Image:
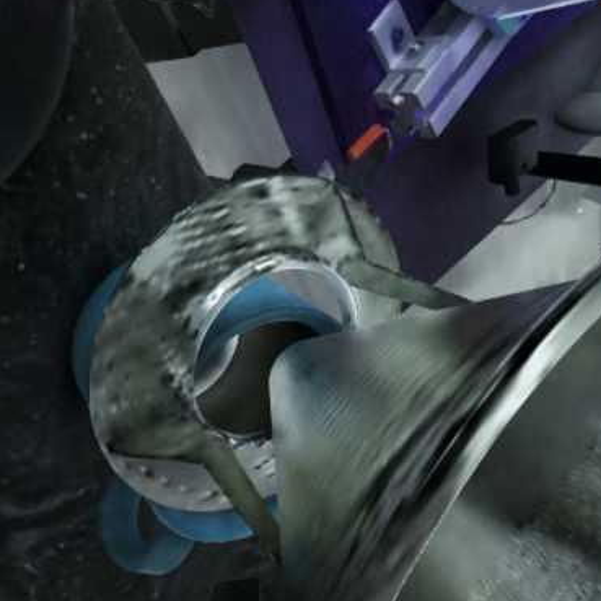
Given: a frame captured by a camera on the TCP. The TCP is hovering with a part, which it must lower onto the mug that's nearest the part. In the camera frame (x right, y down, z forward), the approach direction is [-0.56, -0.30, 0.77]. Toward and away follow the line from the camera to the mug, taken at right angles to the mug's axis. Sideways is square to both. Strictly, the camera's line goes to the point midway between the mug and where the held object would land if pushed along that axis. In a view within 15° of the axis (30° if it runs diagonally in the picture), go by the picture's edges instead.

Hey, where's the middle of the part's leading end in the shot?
[272, 353]
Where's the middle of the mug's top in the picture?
[270, 430]
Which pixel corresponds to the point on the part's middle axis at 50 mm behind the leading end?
[411, 456]
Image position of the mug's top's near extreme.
[185, 366]
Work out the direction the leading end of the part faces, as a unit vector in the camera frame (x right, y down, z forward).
[-0.57, -0.32, 0.76]
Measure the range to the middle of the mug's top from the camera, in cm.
16.3 cm
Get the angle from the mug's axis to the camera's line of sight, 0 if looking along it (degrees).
47°
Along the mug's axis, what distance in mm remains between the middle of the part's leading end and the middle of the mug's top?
9 mm
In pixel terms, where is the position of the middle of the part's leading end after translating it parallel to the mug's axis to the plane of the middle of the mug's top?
[256, 341]
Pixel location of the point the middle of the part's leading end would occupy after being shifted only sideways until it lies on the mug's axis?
[285, 444]
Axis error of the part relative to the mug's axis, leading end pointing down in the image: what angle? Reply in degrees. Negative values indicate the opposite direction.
-1
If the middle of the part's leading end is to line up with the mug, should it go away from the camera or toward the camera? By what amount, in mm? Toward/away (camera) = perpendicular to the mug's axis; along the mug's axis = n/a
away, 27 mm
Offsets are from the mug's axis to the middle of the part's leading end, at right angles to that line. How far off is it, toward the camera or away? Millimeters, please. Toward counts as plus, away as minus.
+27 mm
